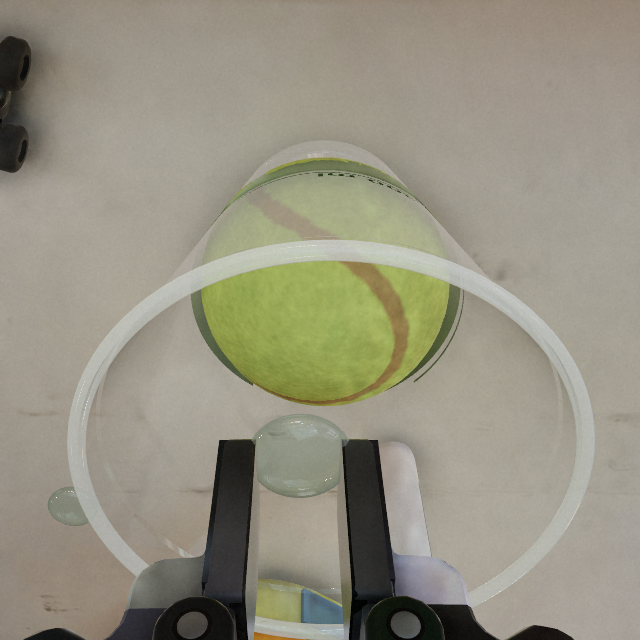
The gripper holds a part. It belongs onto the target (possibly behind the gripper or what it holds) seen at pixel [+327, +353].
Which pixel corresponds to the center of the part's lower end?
[300, 446]
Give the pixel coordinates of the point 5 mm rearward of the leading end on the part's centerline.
[300, 463]
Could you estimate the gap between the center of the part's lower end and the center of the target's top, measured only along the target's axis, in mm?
25.4 mm
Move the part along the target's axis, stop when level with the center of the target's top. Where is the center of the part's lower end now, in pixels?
[301, 371]
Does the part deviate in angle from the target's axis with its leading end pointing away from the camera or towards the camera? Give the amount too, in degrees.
towards, 2°
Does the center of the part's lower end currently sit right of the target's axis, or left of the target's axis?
left
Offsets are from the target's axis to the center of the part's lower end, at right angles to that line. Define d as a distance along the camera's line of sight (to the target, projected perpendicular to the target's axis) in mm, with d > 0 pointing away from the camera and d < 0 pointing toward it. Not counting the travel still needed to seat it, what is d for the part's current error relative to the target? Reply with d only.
5.2
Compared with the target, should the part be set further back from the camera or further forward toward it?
Further forward
